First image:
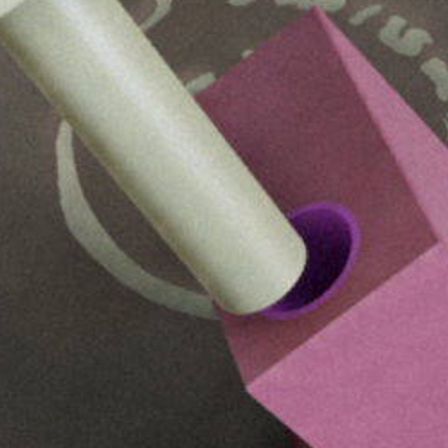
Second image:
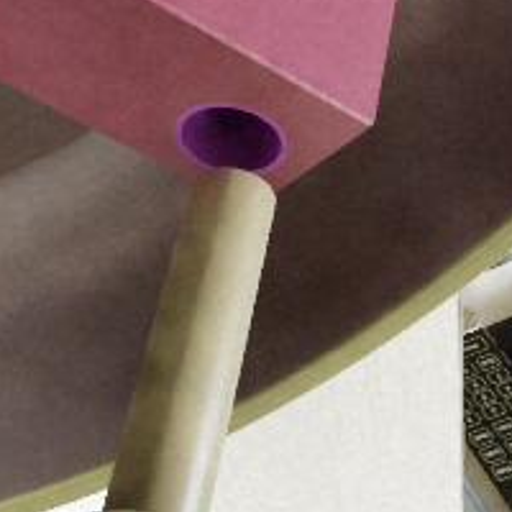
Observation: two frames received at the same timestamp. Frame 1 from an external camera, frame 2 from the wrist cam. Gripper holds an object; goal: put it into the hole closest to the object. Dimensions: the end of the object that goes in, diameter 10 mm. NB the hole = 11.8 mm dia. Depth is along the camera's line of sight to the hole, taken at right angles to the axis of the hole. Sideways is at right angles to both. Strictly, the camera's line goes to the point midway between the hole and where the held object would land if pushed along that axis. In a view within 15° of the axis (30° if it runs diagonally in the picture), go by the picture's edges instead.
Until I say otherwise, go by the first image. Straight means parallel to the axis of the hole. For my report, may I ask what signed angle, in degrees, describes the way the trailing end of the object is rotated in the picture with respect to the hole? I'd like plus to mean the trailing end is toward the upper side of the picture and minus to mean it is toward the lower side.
+7°
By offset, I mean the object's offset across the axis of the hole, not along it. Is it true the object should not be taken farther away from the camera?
No
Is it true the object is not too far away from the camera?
Yes
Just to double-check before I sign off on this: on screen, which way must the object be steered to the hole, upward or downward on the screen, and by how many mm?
Upward, 3.5 mm
